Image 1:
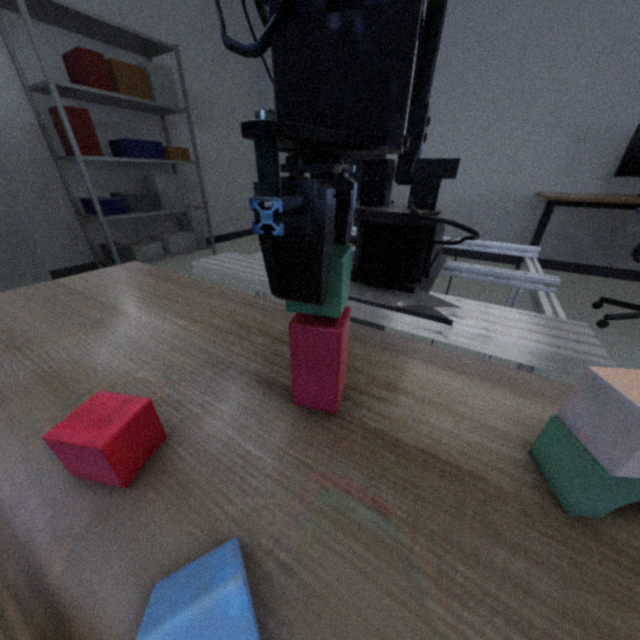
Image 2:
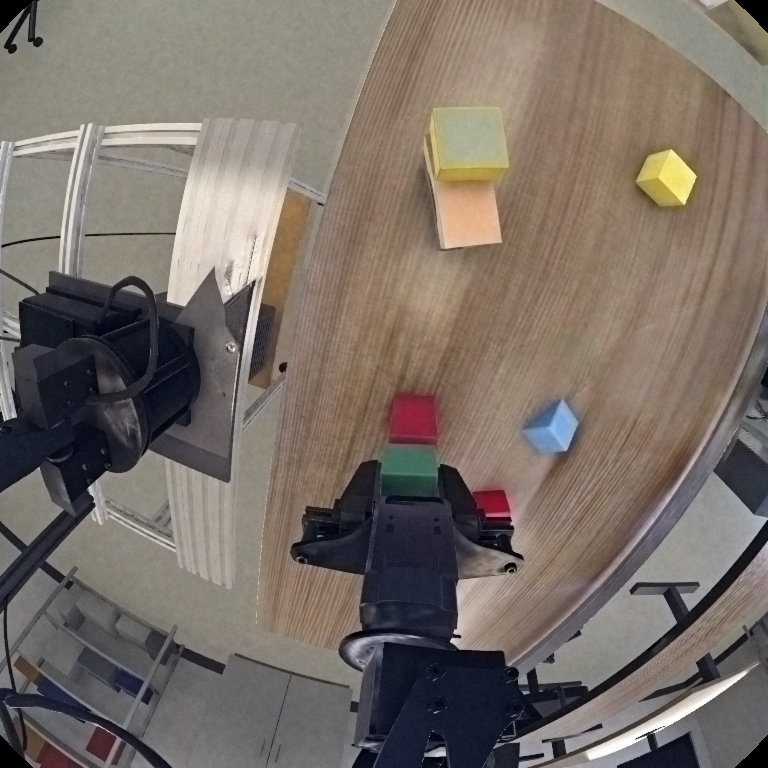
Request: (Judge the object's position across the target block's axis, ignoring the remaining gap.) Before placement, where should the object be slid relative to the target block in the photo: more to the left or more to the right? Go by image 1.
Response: It should be slid more to the right.

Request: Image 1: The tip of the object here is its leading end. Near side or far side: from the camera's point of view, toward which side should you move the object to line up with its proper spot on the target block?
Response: Near side

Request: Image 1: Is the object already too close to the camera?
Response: No
